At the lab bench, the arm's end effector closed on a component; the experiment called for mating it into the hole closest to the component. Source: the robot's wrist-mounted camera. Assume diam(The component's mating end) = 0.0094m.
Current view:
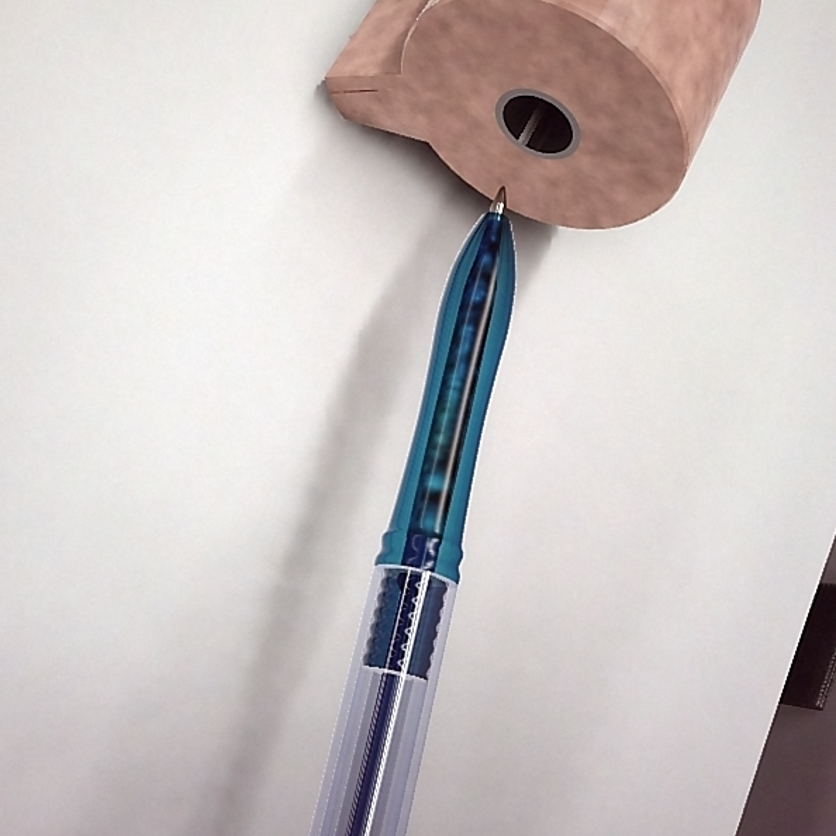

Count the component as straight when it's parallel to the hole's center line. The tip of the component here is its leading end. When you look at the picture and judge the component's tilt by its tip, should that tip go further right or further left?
The tip should go further right.
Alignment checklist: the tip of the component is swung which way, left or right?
left
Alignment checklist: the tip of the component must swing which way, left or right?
right
